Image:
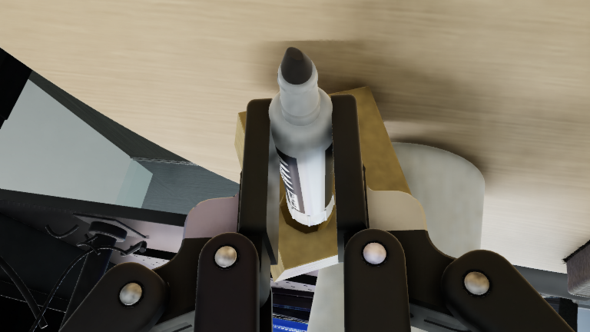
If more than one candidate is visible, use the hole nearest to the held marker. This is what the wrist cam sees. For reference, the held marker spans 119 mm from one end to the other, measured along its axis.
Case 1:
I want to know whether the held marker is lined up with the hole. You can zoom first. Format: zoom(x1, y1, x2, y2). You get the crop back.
zoom(230, 140, 390, 300)
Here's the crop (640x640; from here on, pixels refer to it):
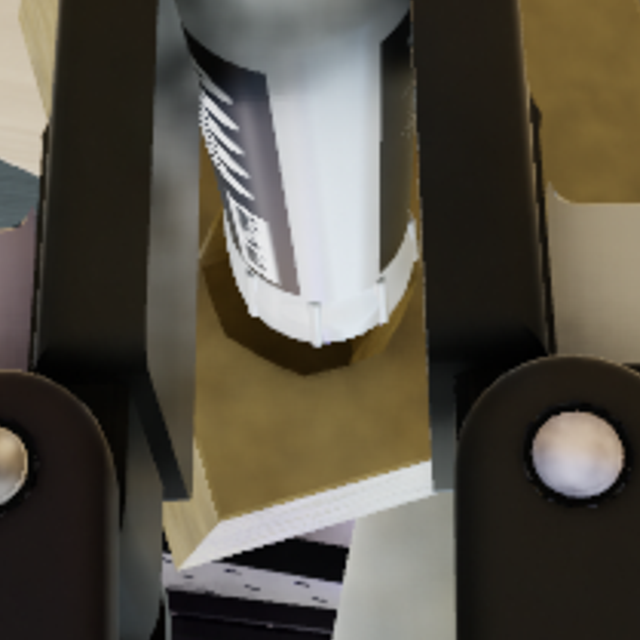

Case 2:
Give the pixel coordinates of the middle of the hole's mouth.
(308, 266)

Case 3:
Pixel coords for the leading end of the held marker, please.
(322, 253)

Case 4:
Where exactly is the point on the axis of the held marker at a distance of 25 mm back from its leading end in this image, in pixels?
(316, 187)

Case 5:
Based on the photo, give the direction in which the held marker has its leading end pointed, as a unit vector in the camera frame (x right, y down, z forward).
[0.05, 0.32, 0.95]

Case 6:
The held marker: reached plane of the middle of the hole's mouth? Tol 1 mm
No

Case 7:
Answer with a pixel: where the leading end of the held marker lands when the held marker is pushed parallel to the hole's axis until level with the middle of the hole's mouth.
(311, 270)

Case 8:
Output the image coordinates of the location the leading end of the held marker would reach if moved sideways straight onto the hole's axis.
(320, 249)

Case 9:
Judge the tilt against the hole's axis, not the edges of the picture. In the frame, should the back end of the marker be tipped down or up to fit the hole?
up

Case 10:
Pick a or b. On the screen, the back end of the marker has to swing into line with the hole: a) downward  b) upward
b

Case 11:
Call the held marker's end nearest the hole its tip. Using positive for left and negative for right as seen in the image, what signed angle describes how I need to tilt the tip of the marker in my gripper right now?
12.1°

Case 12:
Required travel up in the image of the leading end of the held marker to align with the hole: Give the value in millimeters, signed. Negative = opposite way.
0.5

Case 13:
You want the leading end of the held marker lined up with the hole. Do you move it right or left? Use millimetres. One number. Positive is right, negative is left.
-0.2
